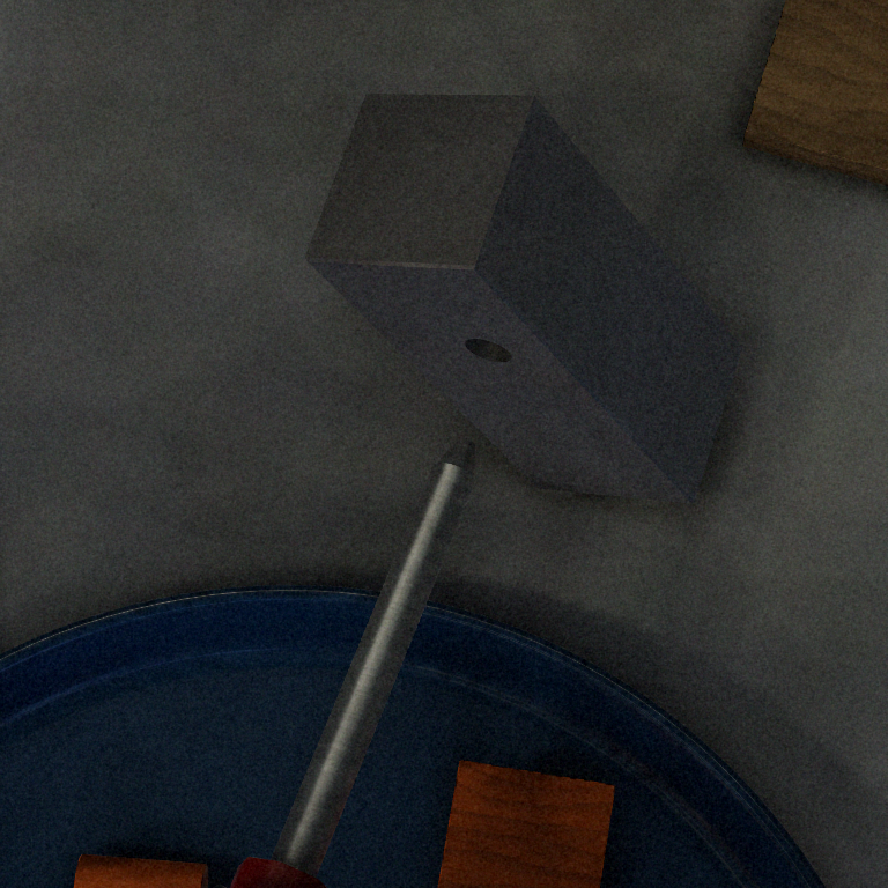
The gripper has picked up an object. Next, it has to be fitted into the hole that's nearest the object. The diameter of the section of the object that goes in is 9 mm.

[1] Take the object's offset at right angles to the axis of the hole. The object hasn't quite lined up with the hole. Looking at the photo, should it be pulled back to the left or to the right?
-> It should be pulled back to the left.
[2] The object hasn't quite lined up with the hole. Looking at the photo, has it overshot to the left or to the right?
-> It has overshot to the right.
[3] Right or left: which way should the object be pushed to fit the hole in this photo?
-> It should be pushed to the left.
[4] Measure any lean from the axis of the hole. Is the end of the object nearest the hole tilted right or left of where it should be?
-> right
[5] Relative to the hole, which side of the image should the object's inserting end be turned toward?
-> Left
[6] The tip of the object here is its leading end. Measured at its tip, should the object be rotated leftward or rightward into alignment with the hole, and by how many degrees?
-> Leftward, 3°
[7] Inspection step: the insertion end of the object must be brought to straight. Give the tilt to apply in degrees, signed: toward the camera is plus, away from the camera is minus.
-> 6°
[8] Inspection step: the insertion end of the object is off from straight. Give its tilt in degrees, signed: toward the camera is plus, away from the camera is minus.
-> -6°
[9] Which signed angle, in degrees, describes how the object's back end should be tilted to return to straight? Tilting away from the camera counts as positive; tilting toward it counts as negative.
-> +6°
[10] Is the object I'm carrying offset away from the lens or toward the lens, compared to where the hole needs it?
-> It's offset toward the lens.
